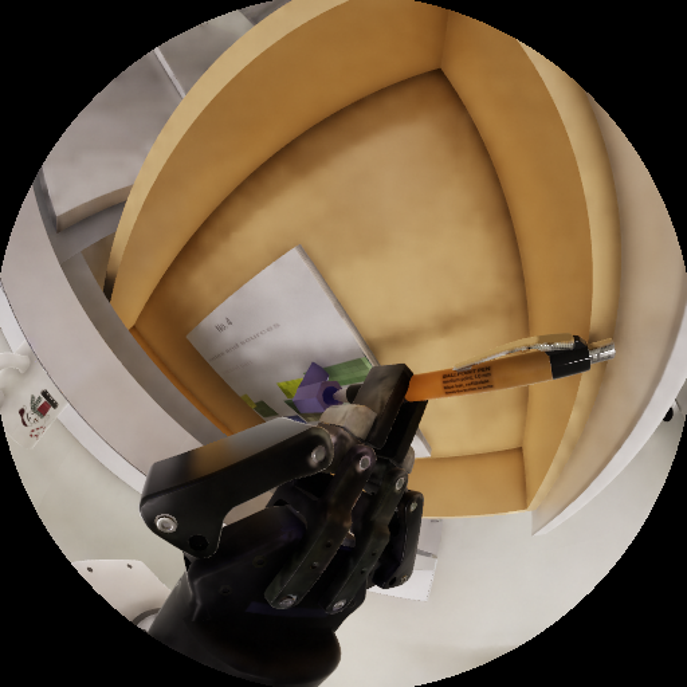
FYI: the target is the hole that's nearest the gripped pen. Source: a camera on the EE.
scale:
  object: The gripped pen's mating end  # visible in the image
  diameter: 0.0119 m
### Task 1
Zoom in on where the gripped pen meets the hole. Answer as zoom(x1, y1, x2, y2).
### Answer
zoom(280, 320, 420, 460)
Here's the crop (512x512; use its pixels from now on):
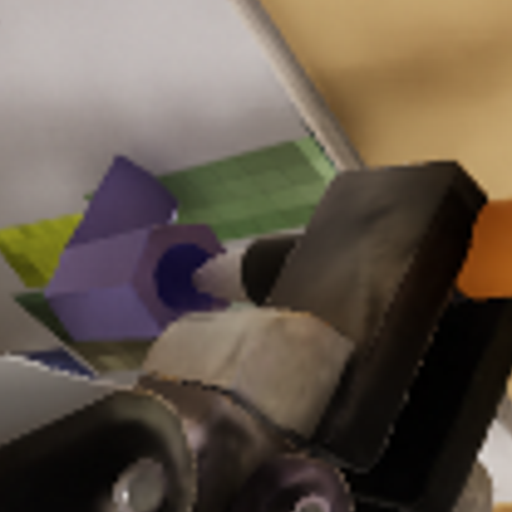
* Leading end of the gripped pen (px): [200, 279]
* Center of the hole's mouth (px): [187, 279]
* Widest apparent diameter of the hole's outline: 73 px
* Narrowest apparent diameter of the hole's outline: 64 px
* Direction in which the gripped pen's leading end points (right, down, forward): [-0.64, 0.22, 0.74]
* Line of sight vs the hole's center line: 30 degrees
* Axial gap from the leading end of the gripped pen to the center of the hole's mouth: 9 mm
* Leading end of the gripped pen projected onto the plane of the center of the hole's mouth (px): [173, 283]

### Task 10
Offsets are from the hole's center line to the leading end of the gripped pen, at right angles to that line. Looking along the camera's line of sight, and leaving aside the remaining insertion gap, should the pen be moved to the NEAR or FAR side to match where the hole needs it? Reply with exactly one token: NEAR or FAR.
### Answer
FAR

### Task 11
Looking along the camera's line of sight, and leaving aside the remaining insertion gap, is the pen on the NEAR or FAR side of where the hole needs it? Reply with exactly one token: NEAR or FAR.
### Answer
NEAR

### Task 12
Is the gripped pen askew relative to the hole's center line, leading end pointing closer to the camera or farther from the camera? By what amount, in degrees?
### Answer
Closer, 7 degrees

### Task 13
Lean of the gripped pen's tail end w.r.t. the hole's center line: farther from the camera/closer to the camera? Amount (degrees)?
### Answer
Farther, 7 degrees

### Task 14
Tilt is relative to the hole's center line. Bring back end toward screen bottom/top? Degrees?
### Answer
Toward screen top, 2°

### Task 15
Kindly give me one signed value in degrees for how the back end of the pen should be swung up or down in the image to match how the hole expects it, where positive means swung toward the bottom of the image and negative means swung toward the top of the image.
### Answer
-2°
